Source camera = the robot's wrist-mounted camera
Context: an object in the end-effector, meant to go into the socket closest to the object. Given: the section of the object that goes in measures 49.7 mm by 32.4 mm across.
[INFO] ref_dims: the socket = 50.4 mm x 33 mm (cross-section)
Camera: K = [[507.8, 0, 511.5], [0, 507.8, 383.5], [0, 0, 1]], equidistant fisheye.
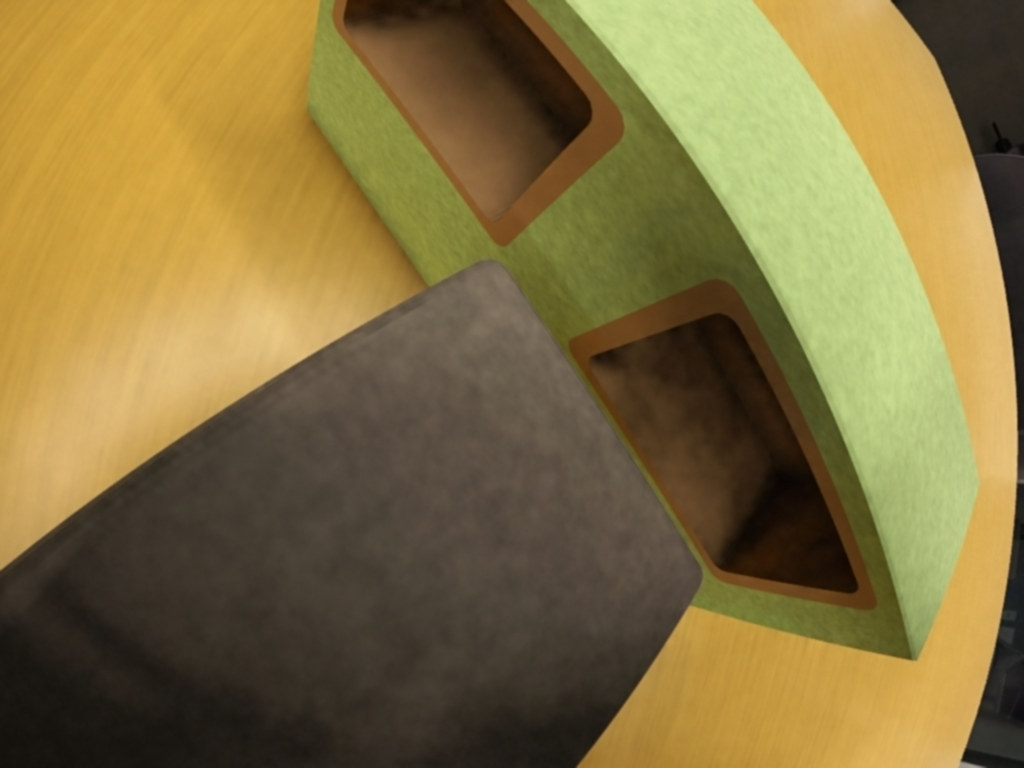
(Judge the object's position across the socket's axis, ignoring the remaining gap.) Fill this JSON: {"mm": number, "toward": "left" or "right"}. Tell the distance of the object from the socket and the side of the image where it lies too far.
{"mm": 22.2, "toward": "left"}

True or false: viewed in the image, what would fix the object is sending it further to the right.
True

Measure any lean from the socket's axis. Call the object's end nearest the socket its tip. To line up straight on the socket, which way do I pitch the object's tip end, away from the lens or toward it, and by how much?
Toward the lens, 11.8°

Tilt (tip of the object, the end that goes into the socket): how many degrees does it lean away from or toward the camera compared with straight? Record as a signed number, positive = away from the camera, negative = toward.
11.8°

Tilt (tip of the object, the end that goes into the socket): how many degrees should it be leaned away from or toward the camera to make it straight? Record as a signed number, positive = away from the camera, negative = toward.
-11.8°

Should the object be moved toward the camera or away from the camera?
away from the camera

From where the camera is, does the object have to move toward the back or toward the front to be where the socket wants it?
back

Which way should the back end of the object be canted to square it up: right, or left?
It should be canted left.

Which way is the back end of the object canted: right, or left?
It's canted right.

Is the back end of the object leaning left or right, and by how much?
Right, 4.7°
